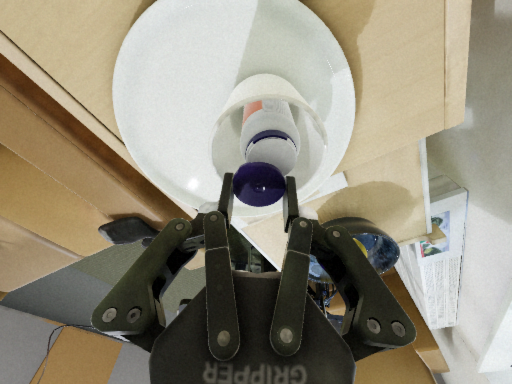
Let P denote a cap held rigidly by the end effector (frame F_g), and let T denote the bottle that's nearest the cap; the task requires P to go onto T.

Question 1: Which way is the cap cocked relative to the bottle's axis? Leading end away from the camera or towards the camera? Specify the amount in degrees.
1° away

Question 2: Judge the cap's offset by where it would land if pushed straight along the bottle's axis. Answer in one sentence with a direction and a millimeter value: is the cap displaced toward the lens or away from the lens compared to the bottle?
It is displaced 11 mm away from the lens.

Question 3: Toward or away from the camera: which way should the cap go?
Toward the camera

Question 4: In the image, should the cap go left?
No

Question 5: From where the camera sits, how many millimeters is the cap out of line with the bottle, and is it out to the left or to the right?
10 mm, to the left

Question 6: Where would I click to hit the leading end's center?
(258, 183)

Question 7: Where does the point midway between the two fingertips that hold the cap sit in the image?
(258, 182)

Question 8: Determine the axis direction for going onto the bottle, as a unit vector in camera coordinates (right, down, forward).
[0.00, -0.65, 0.76]

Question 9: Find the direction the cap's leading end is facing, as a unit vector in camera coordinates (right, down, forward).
[0.03, -0.65, 0.76]

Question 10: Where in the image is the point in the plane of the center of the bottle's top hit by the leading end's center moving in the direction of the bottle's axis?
(258, 174)
